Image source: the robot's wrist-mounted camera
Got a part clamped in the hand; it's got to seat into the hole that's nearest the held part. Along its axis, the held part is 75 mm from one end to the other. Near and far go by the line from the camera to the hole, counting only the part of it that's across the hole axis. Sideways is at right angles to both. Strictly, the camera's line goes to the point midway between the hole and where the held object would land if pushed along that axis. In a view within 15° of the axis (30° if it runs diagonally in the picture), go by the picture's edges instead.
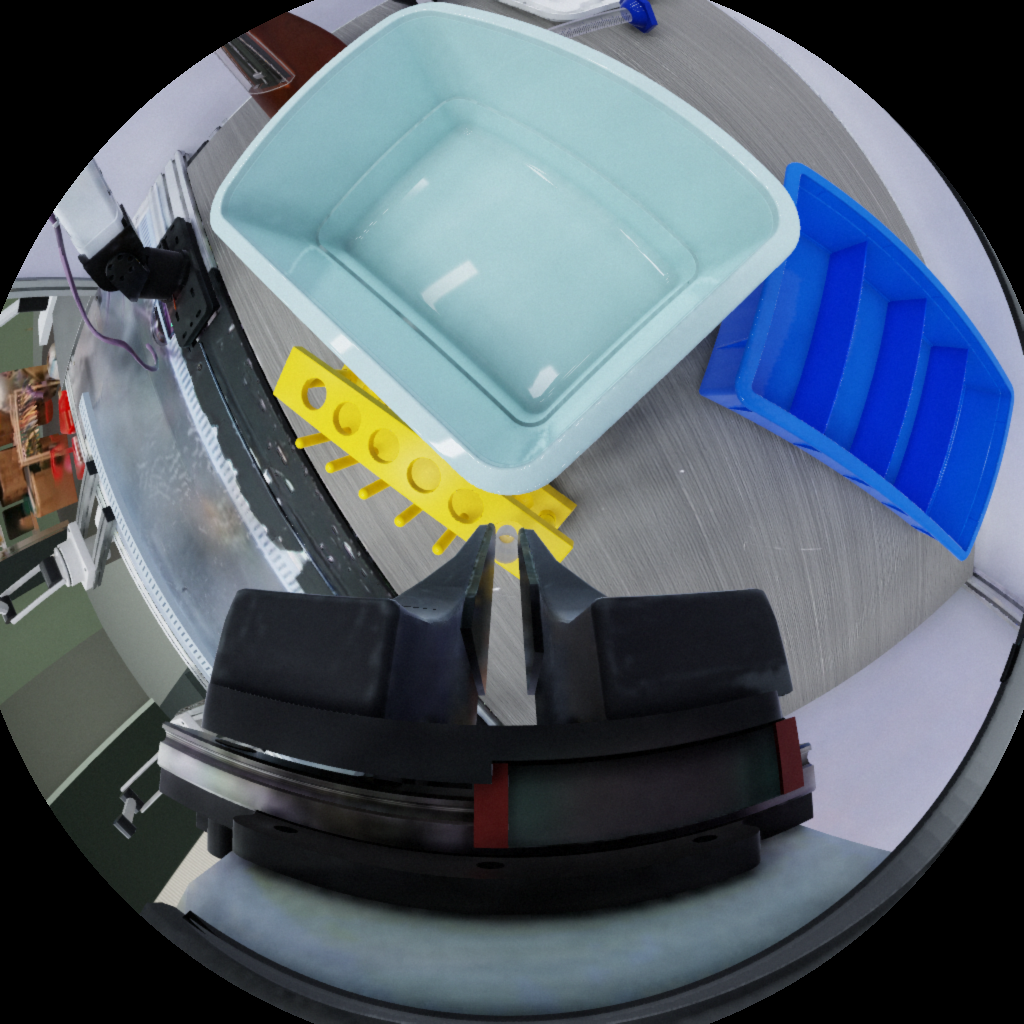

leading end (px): (507, 534)
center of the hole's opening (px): (508, 537)
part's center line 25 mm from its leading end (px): (506, 537)
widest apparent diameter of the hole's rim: 36 px
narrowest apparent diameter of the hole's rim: 33 px
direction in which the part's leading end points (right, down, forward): [-0.01, -0.02, 1.00]
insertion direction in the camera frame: [0.15, -0.31, 0.94]
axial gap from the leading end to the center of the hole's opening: 5 mm
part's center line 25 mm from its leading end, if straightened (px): (499, 551)
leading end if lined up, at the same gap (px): (507, 540)
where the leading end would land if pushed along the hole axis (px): (508, 530)

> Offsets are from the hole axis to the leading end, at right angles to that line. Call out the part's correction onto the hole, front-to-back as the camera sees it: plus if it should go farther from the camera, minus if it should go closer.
+4 mm

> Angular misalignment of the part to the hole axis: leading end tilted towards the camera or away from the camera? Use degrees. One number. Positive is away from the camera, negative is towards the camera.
19.2

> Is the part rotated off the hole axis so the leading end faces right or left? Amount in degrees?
1.6° left

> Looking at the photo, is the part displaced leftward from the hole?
Yes

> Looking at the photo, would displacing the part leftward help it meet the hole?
No
